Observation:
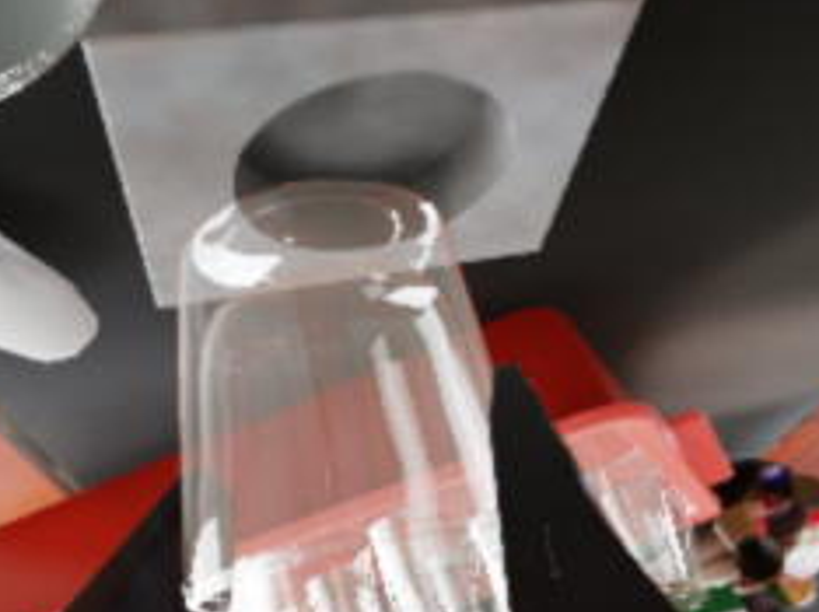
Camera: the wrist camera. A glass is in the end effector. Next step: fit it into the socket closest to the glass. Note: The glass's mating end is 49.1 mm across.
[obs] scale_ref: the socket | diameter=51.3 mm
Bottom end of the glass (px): (311, 239)
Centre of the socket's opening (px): (376, 172)
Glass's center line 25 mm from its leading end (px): (335, 370)
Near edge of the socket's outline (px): (359, 75)
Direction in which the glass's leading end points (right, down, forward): [-0.23, -0.90, 0.37]
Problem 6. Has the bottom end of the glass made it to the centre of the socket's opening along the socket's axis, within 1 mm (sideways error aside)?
No
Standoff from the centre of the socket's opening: 8.0 mm
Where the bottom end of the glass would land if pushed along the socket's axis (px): (302, 202)
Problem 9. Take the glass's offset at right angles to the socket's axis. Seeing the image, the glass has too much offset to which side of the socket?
The left
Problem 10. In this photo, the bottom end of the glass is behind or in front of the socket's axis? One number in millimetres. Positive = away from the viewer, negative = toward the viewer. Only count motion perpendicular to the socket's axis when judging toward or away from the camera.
4.2
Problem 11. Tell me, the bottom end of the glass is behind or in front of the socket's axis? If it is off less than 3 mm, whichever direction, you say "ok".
Behind
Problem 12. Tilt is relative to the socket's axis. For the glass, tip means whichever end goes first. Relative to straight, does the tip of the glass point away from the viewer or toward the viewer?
toward
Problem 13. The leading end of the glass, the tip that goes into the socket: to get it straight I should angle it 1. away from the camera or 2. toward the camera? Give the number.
1
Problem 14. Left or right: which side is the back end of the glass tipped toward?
Left
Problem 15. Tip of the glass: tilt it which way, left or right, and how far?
2.0° to the left
